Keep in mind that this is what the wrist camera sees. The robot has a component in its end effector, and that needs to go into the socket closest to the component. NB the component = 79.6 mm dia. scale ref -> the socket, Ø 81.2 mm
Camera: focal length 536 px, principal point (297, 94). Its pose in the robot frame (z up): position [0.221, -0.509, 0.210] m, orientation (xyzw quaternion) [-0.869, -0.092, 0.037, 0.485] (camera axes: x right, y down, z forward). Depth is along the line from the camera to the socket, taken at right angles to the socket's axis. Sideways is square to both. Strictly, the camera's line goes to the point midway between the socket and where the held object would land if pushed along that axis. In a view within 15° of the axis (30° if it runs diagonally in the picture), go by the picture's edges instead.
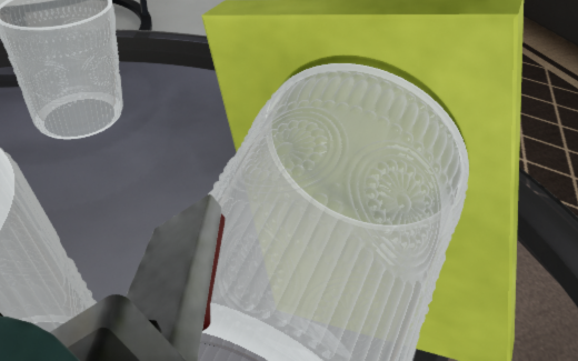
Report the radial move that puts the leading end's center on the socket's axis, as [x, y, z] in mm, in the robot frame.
[-2.0, 0.5, -4.2]
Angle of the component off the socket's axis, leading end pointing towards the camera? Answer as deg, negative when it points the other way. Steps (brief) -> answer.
Leading end at (360, 152)
50 mm back along its center line: (312, 254)
If it were straight, that would be at (306, 243)
The difference has a component of 6.0 px farther from the camera
At about 2.1 px/mm, that's 6.0 / 2.1 = 2.9 mm
Its back end leans asin(2.9 / 50) = 3° that way, so its leading end points closer to the camera
Answer: 3
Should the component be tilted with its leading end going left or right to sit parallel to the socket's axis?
Right
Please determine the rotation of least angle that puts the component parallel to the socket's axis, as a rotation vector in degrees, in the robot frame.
[-4, 1, -2]
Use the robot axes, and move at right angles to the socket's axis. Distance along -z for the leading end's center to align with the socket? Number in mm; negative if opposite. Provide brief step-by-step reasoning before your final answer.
Move right ≈ -0.6 mm, along [0.92, -0.22, -0.33]
Move farther from the camera ≈ 4.7 mm, along [-0.32, 0.08, -0.94]
z: -0.6 × -0.33 + 4.7 × -0.94 = -4.2 mm
Answer: 4.2
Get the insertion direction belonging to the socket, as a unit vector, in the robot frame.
[0.24, 0.97, 0.00]
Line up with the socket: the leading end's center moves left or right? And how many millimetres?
0.6 mm left
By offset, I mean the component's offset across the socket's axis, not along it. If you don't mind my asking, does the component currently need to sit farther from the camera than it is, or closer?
farther
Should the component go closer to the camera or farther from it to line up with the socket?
Farther
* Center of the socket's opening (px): (360, 149)
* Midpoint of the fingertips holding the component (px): (275, 325)
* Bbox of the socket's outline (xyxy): [269, 55, 468, 230]
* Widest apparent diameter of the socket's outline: 210 px
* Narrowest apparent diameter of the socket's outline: 161 px
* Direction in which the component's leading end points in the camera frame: [0.38, -0.54, 0.75]
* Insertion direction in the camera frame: [0.42, -0.47, 0.78]
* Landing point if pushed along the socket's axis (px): (366, 142)
